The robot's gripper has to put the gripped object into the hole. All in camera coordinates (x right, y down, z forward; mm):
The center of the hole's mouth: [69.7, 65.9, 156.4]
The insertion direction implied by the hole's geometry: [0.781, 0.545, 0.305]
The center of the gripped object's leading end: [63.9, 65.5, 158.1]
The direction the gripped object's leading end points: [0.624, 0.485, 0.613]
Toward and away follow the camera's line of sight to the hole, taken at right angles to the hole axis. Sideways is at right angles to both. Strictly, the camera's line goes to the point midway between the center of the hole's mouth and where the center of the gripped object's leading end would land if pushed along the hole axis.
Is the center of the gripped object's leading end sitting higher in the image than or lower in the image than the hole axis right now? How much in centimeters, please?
0.26 cm lower

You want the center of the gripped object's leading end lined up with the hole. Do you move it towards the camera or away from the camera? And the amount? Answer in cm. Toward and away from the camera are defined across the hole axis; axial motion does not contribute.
0.35 cm towards

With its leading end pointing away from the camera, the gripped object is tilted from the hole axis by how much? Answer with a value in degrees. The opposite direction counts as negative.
20
